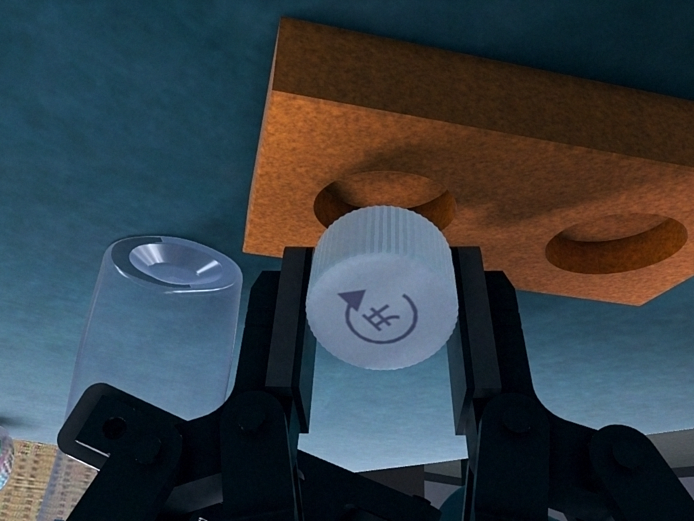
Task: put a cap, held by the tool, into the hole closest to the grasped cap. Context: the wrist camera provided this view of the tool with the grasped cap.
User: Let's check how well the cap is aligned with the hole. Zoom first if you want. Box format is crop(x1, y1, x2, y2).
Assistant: crop(240, 40, 570, 370)
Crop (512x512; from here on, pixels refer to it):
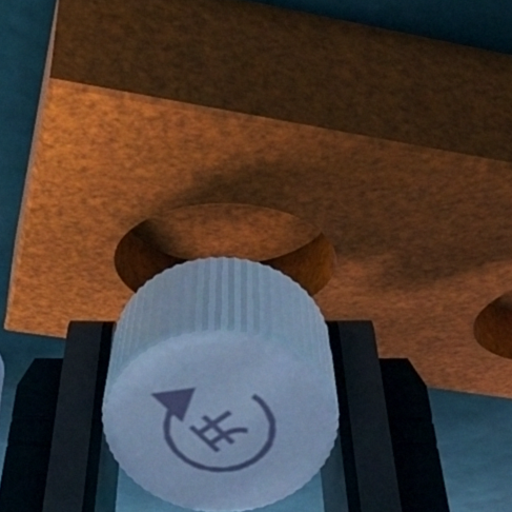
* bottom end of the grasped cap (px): (221, 351)
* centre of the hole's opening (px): (224, 265)
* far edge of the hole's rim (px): (223, 317)
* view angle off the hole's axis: 59 degrees
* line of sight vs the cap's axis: 34 degrees
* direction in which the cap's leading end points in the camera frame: [0.06, -0.55, 0.83]
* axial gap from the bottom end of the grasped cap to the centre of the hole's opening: 20 mm
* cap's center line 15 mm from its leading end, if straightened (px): (219, 447)
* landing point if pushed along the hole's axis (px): (223, 237)
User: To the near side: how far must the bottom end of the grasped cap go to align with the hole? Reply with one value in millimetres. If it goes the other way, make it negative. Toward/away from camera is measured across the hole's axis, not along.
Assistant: -9
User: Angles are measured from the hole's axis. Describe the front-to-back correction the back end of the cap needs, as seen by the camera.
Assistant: Leaning away from the camera
